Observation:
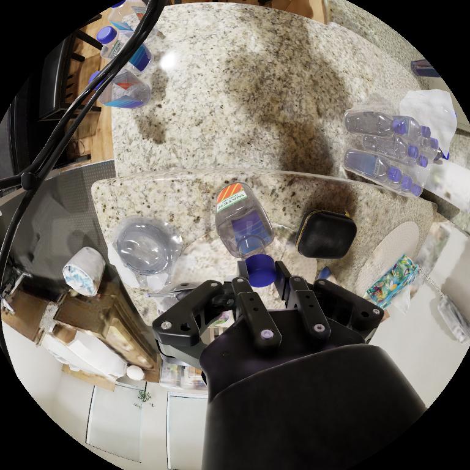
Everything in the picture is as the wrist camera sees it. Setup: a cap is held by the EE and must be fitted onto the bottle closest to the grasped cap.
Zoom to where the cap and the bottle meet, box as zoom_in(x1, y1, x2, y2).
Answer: zoom_in(200, 200, 300, 300)
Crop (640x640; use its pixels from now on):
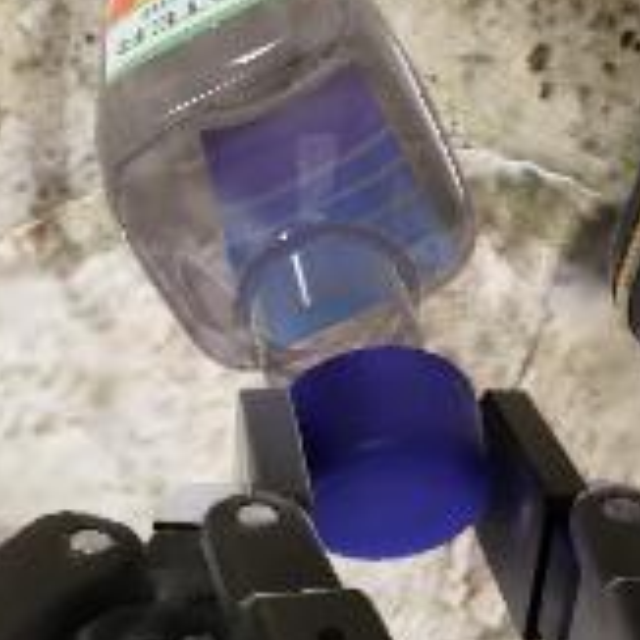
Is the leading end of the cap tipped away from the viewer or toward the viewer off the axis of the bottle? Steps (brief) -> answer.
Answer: If it were straight, the cap would be seen about 43° from end-on
It's seen about 49° from end-on
Its back end leans 49 - 43 = 6° away from the viewer, so its leading end points toward the viewer
Answer: Toward
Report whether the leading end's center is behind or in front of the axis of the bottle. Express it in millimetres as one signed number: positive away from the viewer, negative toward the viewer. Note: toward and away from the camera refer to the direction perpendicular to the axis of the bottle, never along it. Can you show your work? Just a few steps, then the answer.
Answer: Leading end at (376, 414), bottle at (344, 360)
Gap along the axis ≈ 7.7 mm
Pushed straight on, it lands at (366, 383)
Its miss has a component of 27.7 px away from the viewer
Scale that way ≈ 4.88 px/mm
Offset = 27.7 / 4.88 = 5.7 mm
Answer: 5.7
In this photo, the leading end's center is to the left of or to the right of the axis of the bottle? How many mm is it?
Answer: Right, 2.1 mm
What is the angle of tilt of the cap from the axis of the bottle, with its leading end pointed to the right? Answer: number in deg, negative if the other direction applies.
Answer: 8
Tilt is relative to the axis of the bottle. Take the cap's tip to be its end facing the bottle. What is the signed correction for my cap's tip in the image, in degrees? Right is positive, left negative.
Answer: -8°
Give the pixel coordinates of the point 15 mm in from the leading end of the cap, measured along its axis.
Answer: (387, 493)
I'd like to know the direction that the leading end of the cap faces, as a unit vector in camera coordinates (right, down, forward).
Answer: [-0.01, -0.63, 0.77]
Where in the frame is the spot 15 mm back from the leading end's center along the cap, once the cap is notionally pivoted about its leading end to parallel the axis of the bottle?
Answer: (398, 482)
